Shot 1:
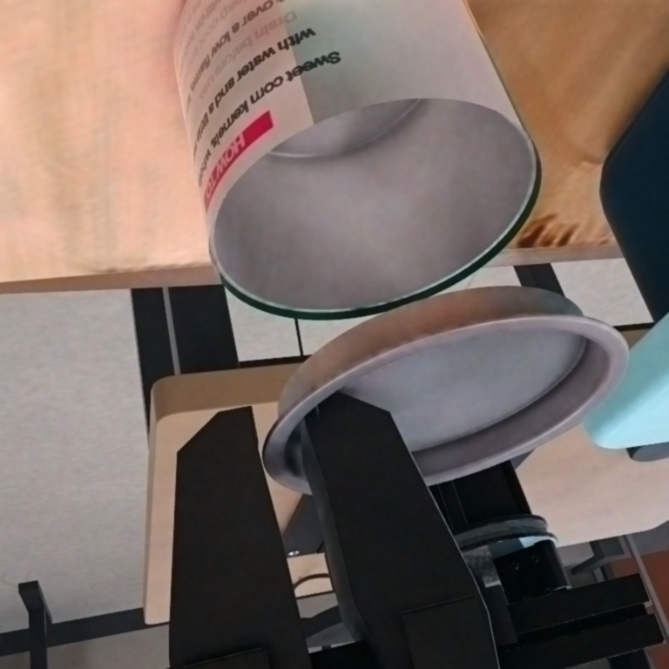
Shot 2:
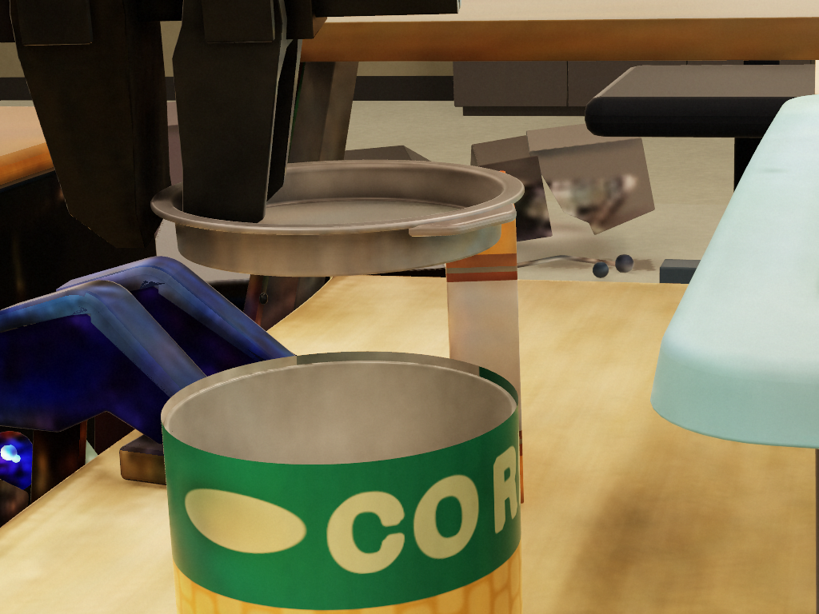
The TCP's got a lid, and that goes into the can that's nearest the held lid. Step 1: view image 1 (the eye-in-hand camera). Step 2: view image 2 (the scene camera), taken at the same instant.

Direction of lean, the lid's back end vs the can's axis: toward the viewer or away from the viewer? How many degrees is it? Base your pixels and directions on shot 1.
1° toward
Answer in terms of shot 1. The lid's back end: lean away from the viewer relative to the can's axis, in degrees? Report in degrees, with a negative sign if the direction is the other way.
-1
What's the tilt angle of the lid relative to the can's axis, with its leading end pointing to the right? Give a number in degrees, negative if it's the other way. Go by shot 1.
-1
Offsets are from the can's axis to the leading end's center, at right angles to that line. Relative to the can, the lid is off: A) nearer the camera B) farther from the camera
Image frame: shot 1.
B
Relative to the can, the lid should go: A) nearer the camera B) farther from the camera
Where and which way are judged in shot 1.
A
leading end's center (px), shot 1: [430, 379]
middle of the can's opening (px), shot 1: [375, 220]
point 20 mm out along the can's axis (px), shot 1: [402, 306]
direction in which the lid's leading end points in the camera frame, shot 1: [-0.23, -0.84, 0.49]
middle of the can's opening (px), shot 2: [340, 411]
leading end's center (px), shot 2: [339, 239]
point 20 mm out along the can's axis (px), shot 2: [335, 306]
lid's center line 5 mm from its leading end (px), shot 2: [338, 211]
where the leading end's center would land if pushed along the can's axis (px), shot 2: [348, 419]
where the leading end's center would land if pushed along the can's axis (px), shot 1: [382, 233]
